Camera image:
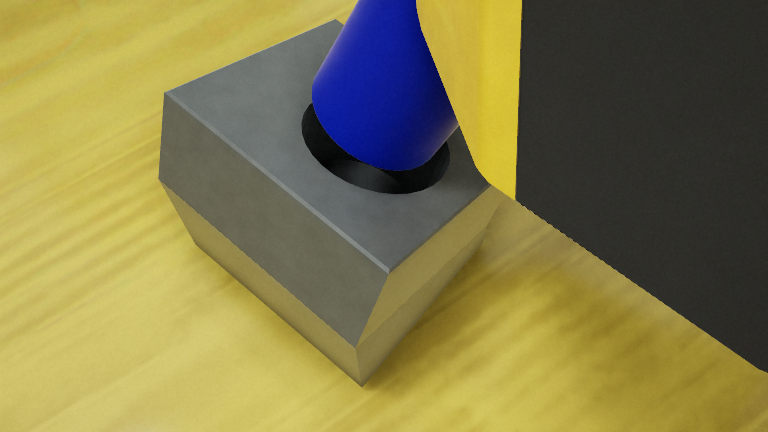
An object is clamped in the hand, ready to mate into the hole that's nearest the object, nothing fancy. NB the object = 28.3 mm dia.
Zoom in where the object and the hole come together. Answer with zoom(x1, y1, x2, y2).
zoom(240, 30, 500, 290)
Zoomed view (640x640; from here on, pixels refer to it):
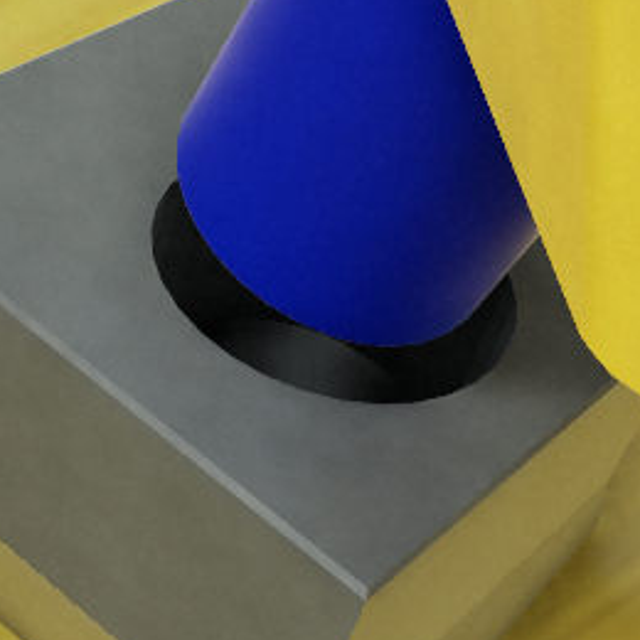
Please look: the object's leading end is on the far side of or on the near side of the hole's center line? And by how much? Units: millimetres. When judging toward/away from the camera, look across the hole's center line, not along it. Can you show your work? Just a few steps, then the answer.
Leading end at (334, 207), hole at (337, 266)
Gap along the axis ≈ 4.9 mm
Pushed straight in, it lands at (319, 252)
Its miss has a component of 7.1 px to the far side
Scale that way ≈ 7.52 px/mm
Offset = 7.1 / 7.52 = 0.9 mm
=> 0.9 mm to the far side
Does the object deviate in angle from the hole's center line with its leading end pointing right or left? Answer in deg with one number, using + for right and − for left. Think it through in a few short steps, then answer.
Leading end at (334, 207)
10 mm back along its center line: (390, 127)
If it were straight, that would be at (367, 109)
The difference has a component of 27.6 px right
At about 12.9 px/mm, that's 27.6 / 12.9 = 2.1 mm
Its rear end leans asin(2.1 / 10) = 12° that way, so its leading end points left
=> -12
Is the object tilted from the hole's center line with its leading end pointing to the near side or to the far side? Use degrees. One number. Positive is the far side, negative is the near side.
5
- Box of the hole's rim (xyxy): [152, 145, 516, 404]
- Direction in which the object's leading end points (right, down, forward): [-0.45, 0.51, 0.73]
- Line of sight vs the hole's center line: 51°
